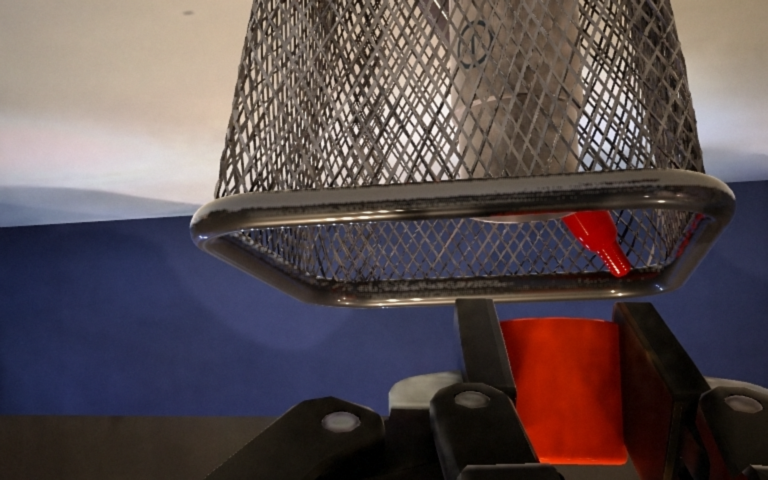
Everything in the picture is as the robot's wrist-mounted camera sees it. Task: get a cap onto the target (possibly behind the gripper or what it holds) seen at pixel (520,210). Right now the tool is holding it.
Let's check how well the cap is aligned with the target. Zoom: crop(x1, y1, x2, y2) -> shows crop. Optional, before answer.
crop(350, 30, 720, 400)
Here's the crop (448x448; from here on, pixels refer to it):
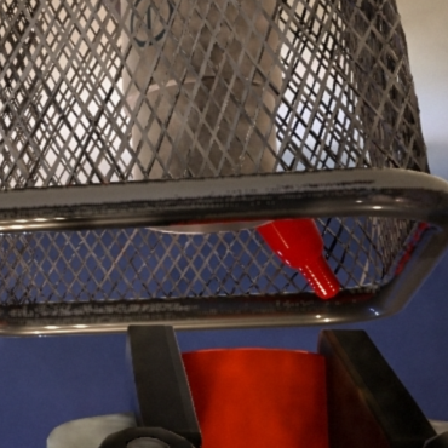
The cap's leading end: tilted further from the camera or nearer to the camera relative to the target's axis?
Further
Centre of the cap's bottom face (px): (240, 361)
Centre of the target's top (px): (206, 218)
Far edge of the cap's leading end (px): (240, 372)
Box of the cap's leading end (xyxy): [154, 347, 328, 372]
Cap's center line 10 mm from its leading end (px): (242, 424)
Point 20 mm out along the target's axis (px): (211, 339)
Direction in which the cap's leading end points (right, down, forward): [0.01, -0.97, 0.24]
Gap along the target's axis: 23.5 mm
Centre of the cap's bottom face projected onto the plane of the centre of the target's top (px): (234, 217)
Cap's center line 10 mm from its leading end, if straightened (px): (243, 424)
